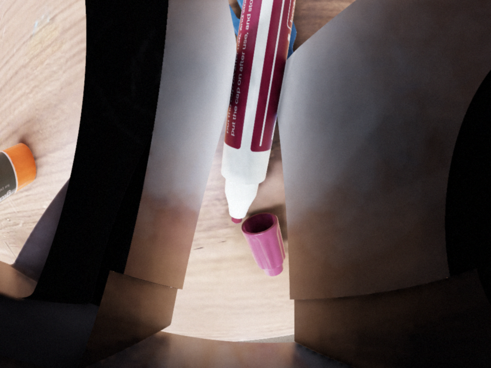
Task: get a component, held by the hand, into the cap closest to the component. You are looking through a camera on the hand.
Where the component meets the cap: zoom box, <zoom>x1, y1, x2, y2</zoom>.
<zoom>170, 150, 300, 280</zoom>
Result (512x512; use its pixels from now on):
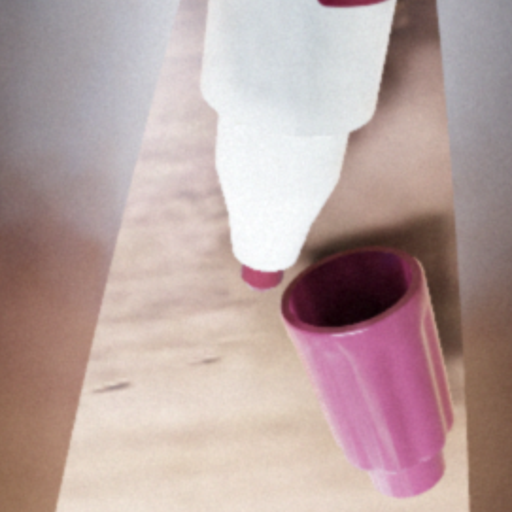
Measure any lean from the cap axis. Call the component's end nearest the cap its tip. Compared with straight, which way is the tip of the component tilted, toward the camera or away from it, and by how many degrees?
Away from the camera, 11°
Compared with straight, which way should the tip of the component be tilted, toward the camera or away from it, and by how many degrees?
Toward the camera, 11°
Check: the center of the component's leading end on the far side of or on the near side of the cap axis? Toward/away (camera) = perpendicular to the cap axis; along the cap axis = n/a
Far side
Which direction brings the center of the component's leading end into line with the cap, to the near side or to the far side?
Near side
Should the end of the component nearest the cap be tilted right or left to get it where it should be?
right
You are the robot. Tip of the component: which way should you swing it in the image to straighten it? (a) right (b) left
a
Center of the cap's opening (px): x=350, y=287
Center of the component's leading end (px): x=260, y=285
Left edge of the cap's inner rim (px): x=290, y=308
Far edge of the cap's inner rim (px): x=337, y=257
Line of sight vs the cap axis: 57°
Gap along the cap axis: 3 mm
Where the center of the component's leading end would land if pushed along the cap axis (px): x=267, y=304
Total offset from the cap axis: 10 mm
